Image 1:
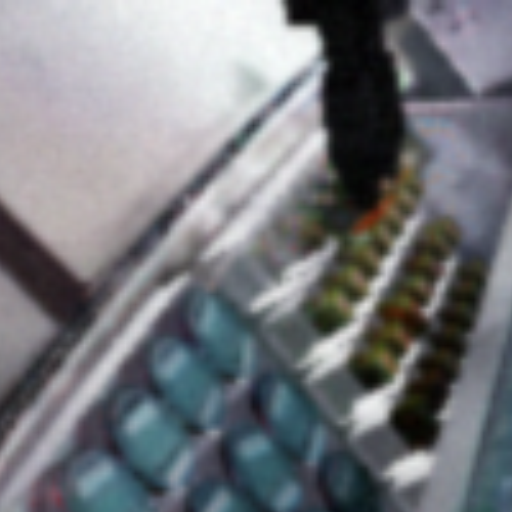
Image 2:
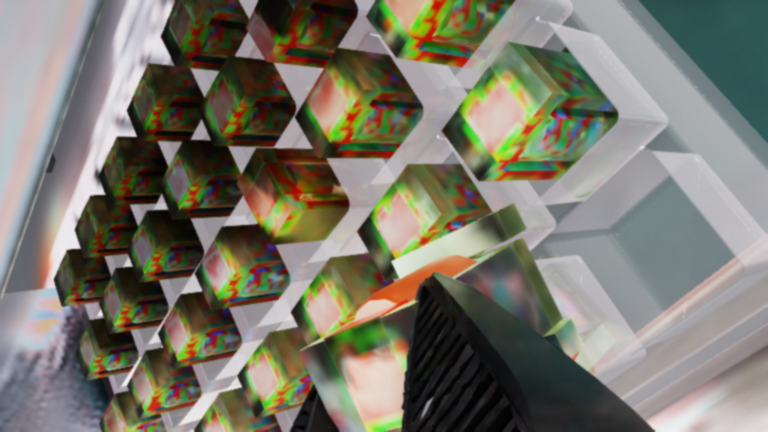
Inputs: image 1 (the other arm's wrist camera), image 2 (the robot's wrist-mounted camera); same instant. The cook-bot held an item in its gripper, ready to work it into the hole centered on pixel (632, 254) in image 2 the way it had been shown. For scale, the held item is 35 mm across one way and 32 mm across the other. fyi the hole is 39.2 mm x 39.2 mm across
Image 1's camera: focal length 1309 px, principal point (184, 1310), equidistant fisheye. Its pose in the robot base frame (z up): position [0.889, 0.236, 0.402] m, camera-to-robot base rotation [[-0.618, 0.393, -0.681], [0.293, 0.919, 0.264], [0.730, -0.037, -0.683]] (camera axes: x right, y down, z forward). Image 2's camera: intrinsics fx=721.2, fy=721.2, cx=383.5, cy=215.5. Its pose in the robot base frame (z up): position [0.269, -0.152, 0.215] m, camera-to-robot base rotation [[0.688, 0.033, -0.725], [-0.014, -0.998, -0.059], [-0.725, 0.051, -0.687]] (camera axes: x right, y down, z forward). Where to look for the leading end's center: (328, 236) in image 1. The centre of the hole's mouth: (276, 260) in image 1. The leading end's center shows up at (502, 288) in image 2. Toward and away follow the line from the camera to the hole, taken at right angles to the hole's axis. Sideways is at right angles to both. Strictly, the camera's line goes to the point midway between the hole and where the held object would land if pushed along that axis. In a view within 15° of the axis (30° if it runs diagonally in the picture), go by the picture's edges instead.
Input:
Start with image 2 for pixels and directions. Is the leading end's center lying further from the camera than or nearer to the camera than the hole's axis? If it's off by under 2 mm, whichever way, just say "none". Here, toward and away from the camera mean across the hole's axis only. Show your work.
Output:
Image 2: leading end at (502, 288), hole at (632, 254)
Image 1: leading end at (328, 236), hole at (276, 260)
Let g be the gap along the axis, d the offset away from image 2's camera, and s the offset downward in image 2
s ≈ 2.3 mm
In image 2 it looks 30.9 mm out along the axis: 0.47 g + 0.88 d - 0.01 s = 30.9
In image 1 it looks 36.4 mm out along the axis: 0.92 g + 0.39 d + 0.11 s = 36.4
Solving: g = 31.5 mm, d = 18.3 mm
So: Further
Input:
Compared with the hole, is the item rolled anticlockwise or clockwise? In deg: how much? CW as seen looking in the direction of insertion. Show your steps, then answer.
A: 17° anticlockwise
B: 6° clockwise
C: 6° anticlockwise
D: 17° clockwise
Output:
Across its leading end, its midline runs from (473, 230) to (530, 346)
Matched to the hole, that would run from (460, 239) to (545, 339)
So it's rolled about 17° clockwise
So: D
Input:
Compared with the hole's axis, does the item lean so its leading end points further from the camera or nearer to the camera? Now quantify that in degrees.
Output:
7° further
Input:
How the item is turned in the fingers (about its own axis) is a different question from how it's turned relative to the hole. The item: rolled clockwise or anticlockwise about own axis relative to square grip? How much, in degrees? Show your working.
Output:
Across its leading end, its midline runs from (473, 230) to (530, 346)
Square in the fingers, that would run from (462, 238) to (543, 340)
So it's rolled about 15° clockwise
So: 15° clockwise
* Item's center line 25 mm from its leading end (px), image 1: (354, 211)
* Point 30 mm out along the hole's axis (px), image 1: (314, 239)
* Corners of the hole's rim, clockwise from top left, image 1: (264, 227), (303, 273), (288, 295), (248, 247)
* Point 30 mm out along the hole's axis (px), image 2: (567, 265)
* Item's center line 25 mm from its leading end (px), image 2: (448, 325)
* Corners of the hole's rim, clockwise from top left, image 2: (538, 237), (643, 141), (750, 274), (622, 362)
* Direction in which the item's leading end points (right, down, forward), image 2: [0.58, -0.24, 0.77]
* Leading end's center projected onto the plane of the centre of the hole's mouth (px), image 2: (573, 274)
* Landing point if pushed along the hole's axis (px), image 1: (288, 258)
